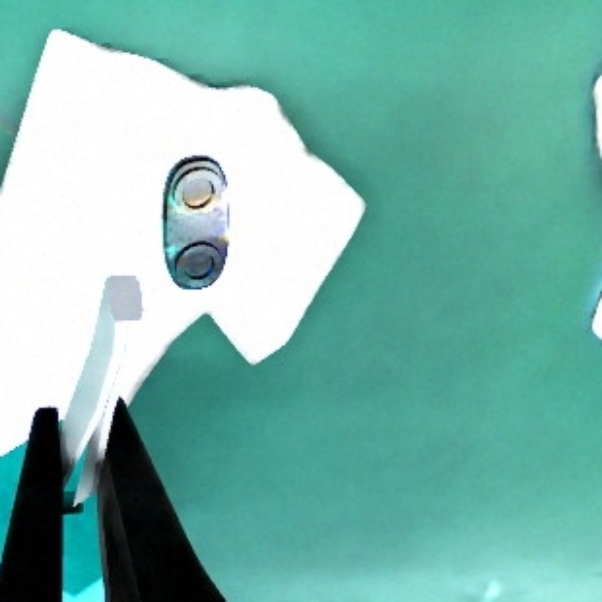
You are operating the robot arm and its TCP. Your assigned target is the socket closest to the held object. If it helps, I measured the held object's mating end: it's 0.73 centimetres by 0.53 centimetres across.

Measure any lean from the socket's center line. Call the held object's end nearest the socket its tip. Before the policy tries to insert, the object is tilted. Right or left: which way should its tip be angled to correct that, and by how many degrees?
Right, 2.8 degrees
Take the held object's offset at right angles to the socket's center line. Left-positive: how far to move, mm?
-0.9 mm
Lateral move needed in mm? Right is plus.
0.9 mm
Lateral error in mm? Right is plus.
-0.9 mm
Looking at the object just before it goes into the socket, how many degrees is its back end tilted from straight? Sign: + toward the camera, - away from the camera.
+9.5°
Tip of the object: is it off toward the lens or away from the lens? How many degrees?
Away from the lens, 9.5°
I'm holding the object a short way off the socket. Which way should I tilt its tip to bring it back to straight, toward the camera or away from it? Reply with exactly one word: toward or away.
toward
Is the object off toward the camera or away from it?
toward
